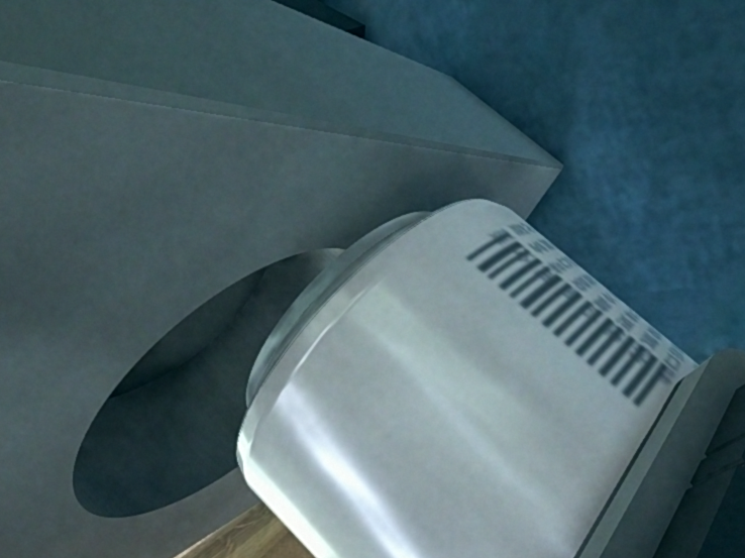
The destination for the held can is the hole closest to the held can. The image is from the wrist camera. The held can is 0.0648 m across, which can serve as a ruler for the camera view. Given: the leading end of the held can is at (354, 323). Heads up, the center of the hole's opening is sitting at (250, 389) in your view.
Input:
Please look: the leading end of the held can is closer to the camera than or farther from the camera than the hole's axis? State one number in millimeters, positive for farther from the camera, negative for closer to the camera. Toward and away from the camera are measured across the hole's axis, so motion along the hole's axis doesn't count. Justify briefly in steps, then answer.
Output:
Leading end at (354, 323), hole at (250, 389)
Gap along the axis ≈ 8.4 mm
Pushed straight in, it lands at (323, 294)
Its miss has a component of 18.3 px closer to the camera
Scale that way ≈ 2.16 px/mm
Offset = 18.3 / 2.16 = 8.5 mm
Answer: -8.5
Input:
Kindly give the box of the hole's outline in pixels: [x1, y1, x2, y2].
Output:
[73, 248, 374, 517]
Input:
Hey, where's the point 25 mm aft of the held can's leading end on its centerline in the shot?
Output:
(453, 416)
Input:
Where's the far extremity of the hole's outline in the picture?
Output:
(297, 416)
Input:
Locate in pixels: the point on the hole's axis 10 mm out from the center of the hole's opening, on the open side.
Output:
(284, 424)
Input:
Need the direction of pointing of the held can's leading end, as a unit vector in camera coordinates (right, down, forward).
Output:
[-0.72, -0.67, 0.17]
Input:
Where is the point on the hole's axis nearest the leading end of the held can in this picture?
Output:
(279, 418)
